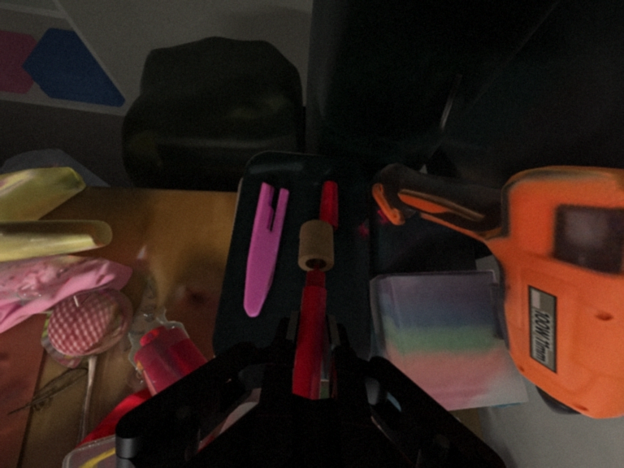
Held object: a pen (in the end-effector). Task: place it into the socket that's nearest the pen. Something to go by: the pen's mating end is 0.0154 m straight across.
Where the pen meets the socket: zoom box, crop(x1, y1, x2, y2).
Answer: crop(270, 230, 370, 330)
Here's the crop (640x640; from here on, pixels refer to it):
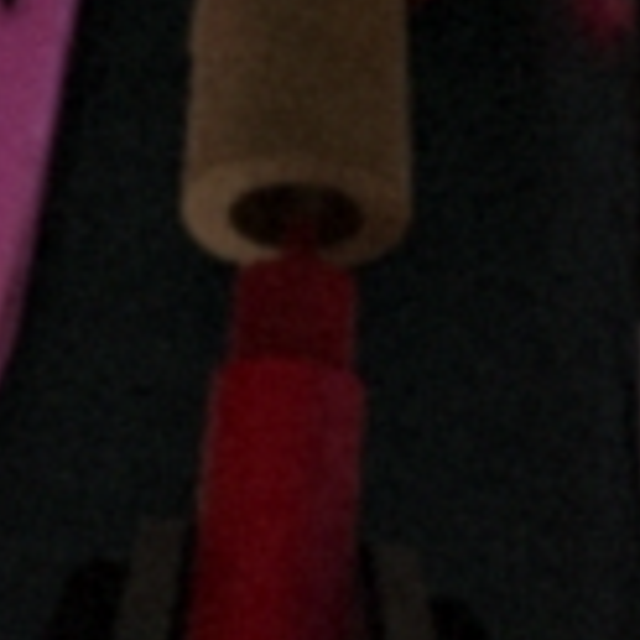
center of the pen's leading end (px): (302, 217)
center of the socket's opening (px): (296, 218)
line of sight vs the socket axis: 60°
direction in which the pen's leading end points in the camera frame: [0.09, -0.84, 0.54]
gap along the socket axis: 1 mm
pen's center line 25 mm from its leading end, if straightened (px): (298, 398)
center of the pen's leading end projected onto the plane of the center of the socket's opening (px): (302, 212)

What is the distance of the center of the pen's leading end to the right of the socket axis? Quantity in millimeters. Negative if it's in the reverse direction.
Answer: 1

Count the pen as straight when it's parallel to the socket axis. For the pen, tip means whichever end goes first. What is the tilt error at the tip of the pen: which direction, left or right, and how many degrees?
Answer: Right, 3°

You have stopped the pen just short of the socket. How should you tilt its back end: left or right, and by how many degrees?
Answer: Right, 3°
